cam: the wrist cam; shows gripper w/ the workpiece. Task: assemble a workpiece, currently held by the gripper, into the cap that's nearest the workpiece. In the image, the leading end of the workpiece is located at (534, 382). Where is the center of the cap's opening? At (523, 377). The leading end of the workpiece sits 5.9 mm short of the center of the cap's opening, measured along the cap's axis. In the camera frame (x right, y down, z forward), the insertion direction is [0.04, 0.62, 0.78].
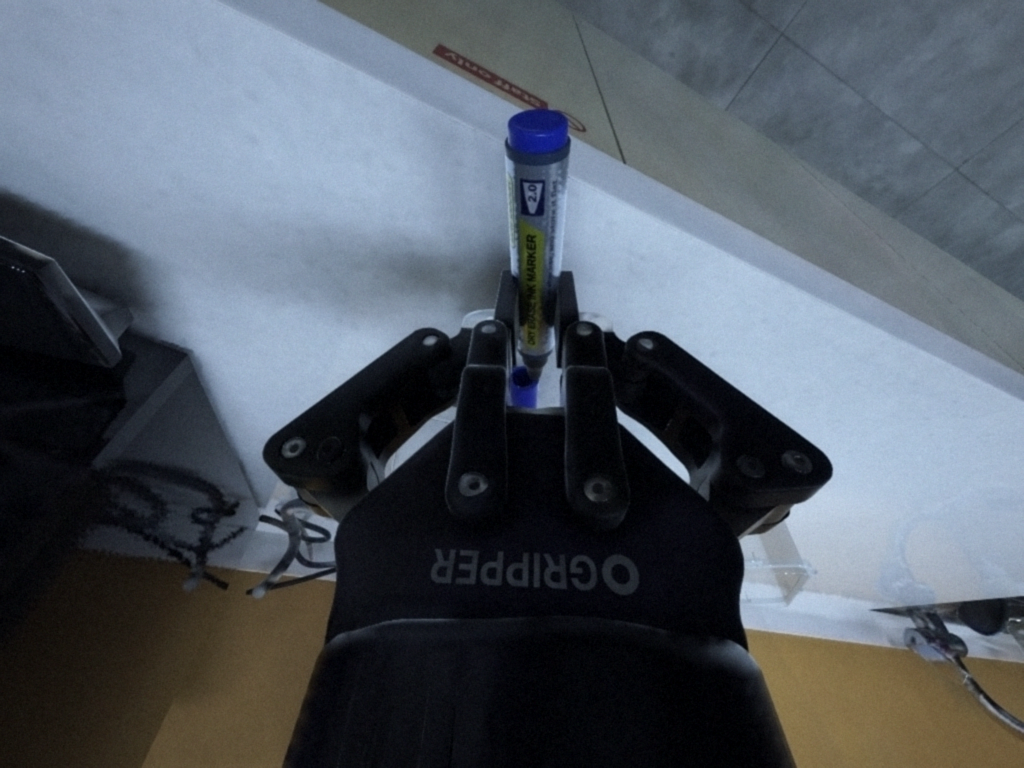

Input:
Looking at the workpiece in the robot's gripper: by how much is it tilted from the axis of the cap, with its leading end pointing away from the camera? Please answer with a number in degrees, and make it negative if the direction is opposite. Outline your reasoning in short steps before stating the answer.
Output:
If it were straight, the workpiece would be seen about 39° from end-on
It's seen about 35° from end-on
Its tail end leans 39 - 35 = 4° towards the camera, so its leading end points away from the camera
Answer: 4
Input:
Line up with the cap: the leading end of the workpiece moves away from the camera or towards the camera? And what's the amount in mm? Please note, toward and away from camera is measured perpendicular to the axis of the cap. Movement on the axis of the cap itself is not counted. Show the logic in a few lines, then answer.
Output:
Leading end at (534, 382), cap at (523, 377)
Gap along the axis ≈ 5.9 mm
Pushed straight in, it lands at (534, 388)
Its miss has a component of 10.7 px towards the camera
Scale that way ≈ 1.38 px/mm
Offset = 10.7 / 1.38 = 7.8 mm
Answer: 7.8 mm away
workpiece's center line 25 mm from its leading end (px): (535, 352)
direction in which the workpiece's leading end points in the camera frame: [0.04, 0.57, 0.82]
